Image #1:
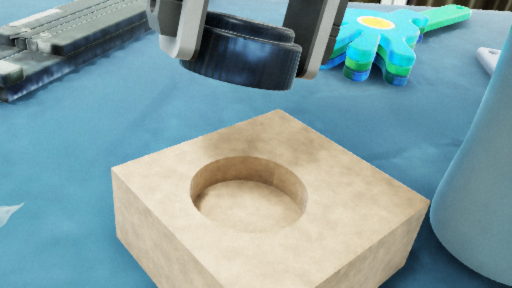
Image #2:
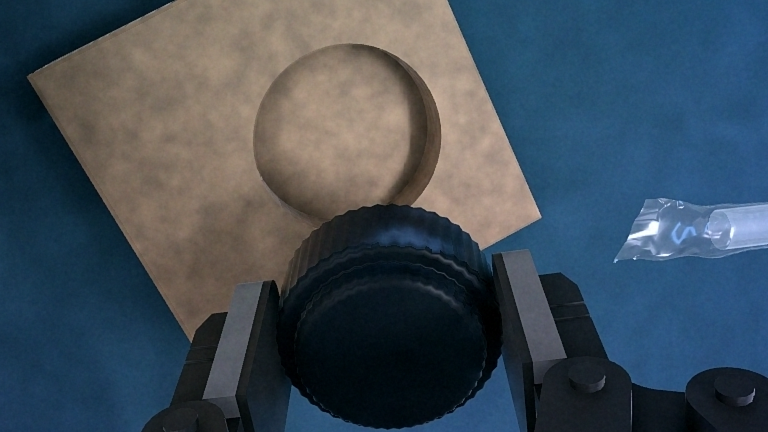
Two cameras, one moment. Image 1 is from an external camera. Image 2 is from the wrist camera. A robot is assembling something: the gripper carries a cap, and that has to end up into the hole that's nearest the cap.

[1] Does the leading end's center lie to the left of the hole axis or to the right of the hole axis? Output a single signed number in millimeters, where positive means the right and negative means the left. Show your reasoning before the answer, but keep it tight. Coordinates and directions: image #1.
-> Leading end at x=236, y=75, hole at x=249, y=190
Gap along the axis ≈ 32.9 mm
Pushed straight in, it lands at x=229, y=150
Its miss has a component of 24.6 px to the left
Scale that way ≈ 2.63 px/mm
Offset = 24.6 / 2.63 = 9.4 mm
Answer: -9.4
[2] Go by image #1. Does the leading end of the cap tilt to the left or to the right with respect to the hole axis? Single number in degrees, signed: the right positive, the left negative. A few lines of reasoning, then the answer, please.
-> Leading end at x=236, y=75
20 mm back along its center line: x=248, y=20
If it were straight, that would be at x=241, y=21
The difference has a component of 6.8 px to the right
At about 2.91 px/mm, that's 6.8 / 2.91 = 2.3 mm
Its back end leans asin(2.3 / 20) = 7° that way, so its leading end points to the left
Answer: -7
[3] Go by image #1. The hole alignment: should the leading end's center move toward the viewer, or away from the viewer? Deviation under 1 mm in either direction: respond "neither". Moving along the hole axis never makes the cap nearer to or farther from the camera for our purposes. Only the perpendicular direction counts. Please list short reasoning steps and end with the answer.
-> Image #1: leading end at x=236, y=75, hole at x=249, y=190
Image #2: leading end at x=388, y=296, hole at x=349, y=140
Let g be the gap along the axis, d the offset away from image #1's camera, and s the offset to the right in image #1
s ≈ -9.3 mm
In image #1 it looks 40.2 mm out along the axis: 0.78 g + 0.63 d + 0.02 s = 40.2
In image #2 it looks 16.9 mm across the axis (down is positive): 0.89 d + 0.45 s = 16.9
Solving: g = 32.6 mm, d = 23.7 mm
Answer: toward
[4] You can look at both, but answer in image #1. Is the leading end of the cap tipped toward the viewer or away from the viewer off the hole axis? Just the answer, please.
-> toward
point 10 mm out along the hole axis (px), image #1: x=252, y=167
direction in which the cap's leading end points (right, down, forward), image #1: [-0.23, 0.93, 0.27]
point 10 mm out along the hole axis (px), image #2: x=357, y=148
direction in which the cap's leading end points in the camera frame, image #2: [-0.01, -0.47, 0.88]
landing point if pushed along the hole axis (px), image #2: x=357, y=248
